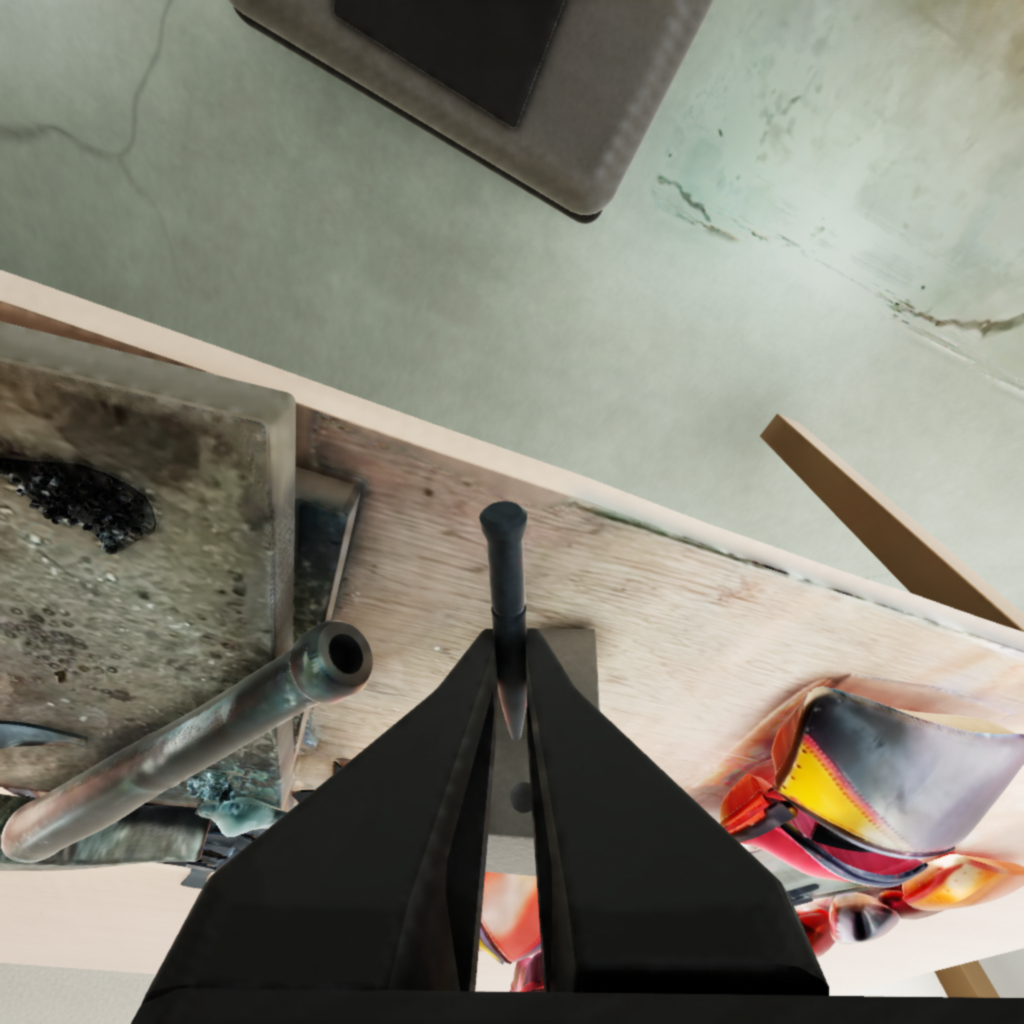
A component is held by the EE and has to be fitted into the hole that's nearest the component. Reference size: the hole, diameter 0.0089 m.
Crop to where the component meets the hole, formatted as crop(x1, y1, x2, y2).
crop(400, 640, 600, 840)
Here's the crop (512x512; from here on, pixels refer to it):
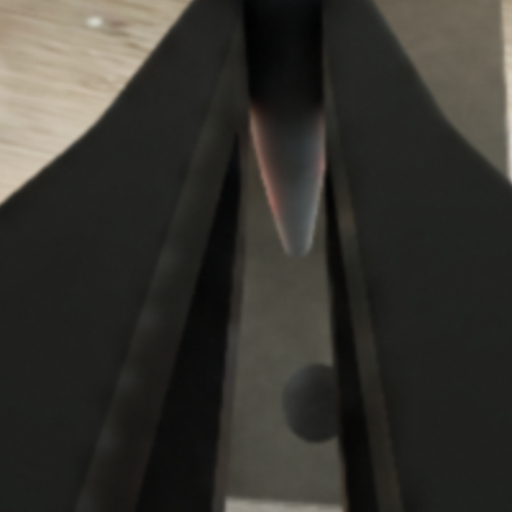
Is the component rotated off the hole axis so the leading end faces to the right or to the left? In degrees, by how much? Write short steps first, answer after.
Leading end at x=297, y=244
30 mm back along its center line: x=287, y=77
If it were straight, that would be at x=267, y=80
The difference has a component of 20.8 px to the right
At about 10.35 px/mm, that's 20.8 / 10.35 = 2.0 mm
Its back end leans asin(2.0 / 30) = 4° that way, so its leading end points to the left
Answer: 4° left
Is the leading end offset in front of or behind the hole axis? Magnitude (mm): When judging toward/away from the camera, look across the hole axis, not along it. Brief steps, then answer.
Leading end at x=297, y=244, hole at x=317, y=402
Gap along the axis ≈ 29.4 mm
Pushed straight in, it lands at x=319, y=368
Its miss has a component of 32.6 px away from the viewer
Scale that way ≈ 8.54 px/mm
Offset = 32.6 / 8.54 = 3.8 mm
Answer: 3.8 mm behind
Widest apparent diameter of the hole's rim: 79 px
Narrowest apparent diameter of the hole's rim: 72 px
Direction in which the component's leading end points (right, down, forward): [0.03, 0.82, 0.58]
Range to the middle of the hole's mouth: 17.2 cm
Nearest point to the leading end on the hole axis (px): x=294, y=279
